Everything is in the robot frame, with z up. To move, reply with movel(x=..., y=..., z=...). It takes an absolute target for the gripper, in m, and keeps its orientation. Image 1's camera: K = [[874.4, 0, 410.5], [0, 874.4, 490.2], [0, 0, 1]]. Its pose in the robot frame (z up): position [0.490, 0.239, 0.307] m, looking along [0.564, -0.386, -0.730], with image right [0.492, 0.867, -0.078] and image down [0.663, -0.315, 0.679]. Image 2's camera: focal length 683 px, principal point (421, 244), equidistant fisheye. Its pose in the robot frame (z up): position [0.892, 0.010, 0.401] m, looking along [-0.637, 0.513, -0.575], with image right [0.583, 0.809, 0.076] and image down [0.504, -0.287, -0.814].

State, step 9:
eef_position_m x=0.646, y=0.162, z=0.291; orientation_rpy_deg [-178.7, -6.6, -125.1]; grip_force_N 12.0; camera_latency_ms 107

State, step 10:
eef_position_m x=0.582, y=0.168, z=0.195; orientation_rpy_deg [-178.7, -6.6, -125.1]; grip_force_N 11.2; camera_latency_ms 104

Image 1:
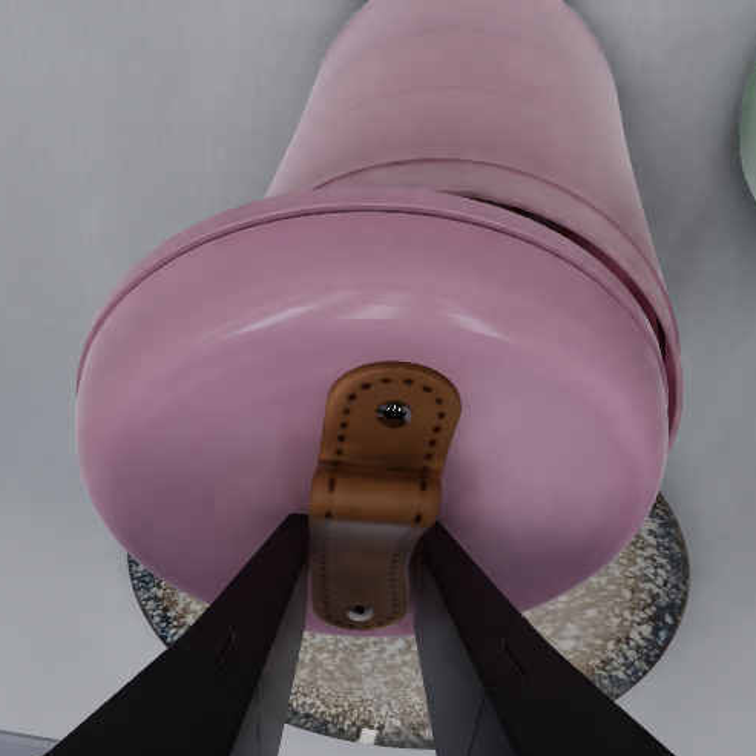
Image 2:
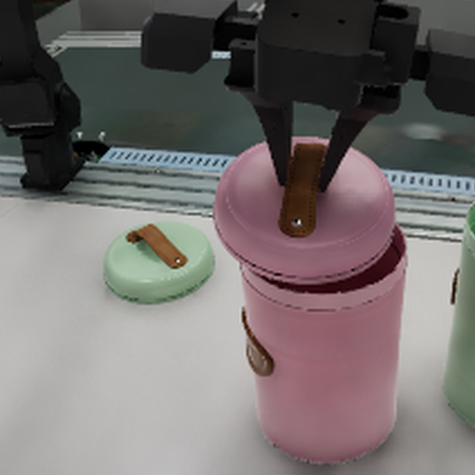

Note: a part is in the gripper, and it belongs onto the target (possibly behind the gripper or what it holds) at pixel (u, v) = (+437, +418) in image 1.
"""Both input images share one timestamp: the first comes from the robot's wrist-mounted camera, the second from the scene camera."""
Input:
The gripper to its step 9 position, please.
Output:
movel(x=0.646, y=0.162, z=0.291)

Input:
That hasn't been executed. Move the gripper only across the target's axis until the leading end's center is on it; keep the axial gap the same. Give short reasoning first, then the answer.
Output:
Now at x=0.582, y=0.168, z=0.195
Move by x=0.013, y=0.006, z=0.000
x: 0.582 + 0.013 = 0.595
y: 0.168 + 0.006 = 0.174
z: 0.195 + 0.000 = 0.195
So: movel(x=0.595, y=0.174, z=0.195)

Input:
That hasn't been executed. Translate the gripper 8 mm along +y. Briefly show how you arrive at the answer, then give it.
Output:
Now at x=0.582, y=0.168, z=0.195
Move by x=0.000, y=0.008, z=0.000
x: 0.582 + 0.000 = 0.582
y: 0.168 + 0.008 = 0.176
z: 0.195 + 0.000 = 0.195
So: movel(x=0.582, y=0.176, z=0.195)

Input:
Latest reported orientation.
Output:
[-178.7, -6.6, -125.1]
